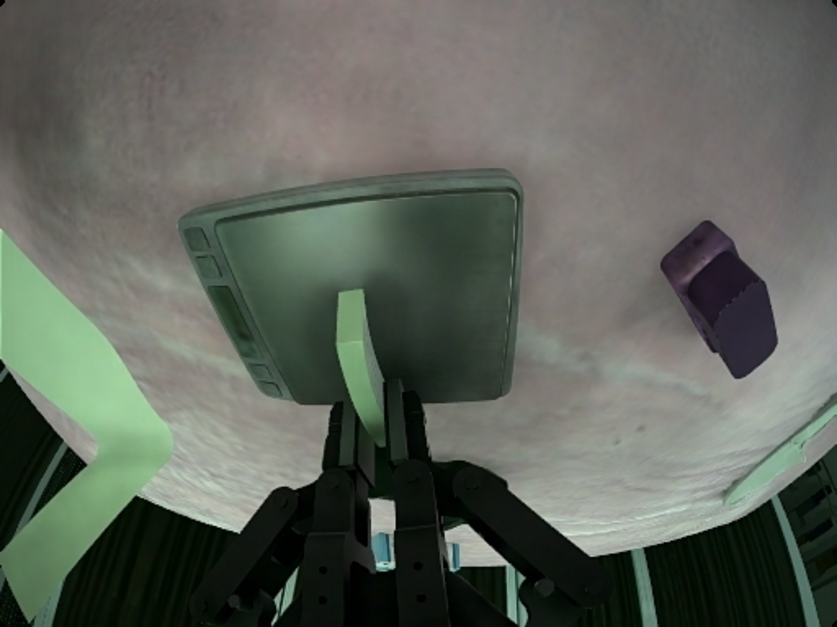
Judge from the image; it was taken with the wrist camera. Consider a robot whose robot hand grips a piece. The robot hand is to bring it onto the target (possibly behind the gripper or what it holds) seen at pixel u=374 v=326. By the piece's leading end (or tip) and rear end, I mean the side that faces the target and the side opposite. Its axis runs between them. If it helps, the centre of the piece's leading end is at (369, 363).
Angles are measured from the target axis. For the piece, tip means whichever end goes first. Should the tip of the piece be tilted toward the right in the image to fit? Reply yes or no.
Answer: yes
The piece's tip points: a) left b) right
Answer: a
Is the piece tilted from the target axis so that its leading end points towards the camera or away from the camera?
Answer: towards
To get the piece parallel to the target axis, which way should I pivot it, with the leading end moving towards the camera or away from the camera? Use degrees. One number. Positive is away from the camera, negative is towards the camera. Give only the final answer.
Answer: 8
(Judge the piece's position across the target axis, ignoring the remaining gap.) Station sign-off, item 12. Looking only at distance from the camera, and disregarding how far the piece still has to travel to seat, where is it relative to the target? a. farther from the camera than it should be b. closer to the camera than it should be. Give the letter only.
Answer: a
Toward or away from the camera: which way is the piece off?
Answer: Away from the camera
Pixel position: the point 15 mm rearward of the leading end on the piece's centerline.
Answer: (370, 398)
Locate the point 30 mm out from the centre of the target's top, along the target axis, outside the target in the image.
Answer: (361, 389)
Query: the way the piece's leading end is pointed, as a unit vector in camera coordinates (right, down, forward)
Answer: [-0.11, -0.75, 0.66]
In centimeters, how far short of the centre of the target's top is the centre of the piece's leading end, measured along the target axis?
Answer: 1.0 cm
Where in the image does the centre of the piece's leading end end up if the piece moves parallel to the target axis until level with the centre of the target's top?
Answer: (372, 344)
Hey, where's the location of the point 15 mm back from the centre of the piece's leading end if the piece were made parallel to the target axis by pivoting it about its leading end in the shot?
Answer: (363, 394)
